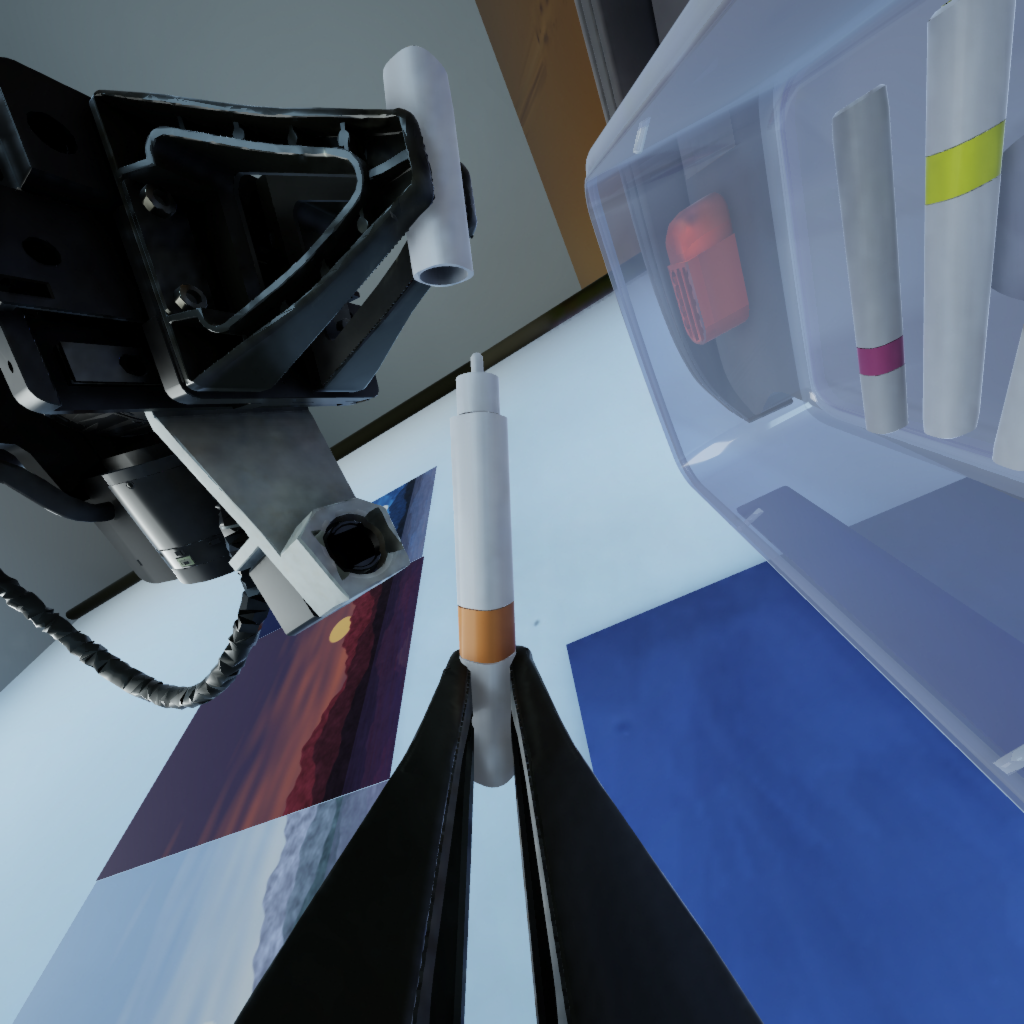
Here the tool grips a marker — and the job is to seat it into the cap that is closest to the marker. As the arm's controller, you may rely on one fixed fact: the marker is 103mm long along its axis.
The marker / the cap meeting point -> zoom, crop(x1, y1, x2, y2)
crop(310, 200, 640, 530)
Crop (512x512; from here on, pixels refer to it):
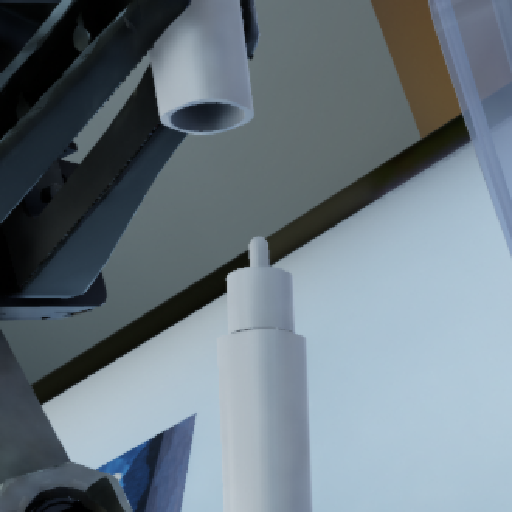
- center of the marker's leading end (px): (258, 237)
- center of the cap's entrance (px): (207, 117)
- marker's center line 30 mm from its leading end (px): (266, 431)
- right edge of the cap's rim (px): (245, 114)
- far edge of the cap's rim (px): (210, 131)
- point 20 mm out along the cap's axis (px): (228, 260)
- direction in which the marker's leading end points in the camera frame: [-0.04, -1.00, -0.03]
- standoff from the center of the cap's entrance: 17.3 mm
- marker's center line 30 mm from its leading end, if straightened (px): (282, 428)
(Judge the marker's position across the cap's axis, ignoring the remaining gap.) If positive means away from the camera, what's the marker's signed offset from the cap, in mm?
-1.3 mm
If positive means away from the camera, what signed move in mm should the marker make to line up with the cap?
+1.3 mm
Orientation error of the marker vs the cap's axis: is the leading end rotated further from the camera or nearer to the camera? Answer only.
further
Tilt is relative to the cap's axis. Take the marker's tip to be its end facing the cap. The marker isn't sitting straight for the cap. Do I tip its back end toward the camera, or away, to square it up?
Away
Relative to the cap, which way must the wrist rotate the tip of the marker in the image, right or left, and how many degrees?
Left, 5 degrees
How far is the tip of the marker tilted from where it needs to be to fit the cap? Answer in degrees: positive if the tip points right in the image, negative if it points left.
+5°
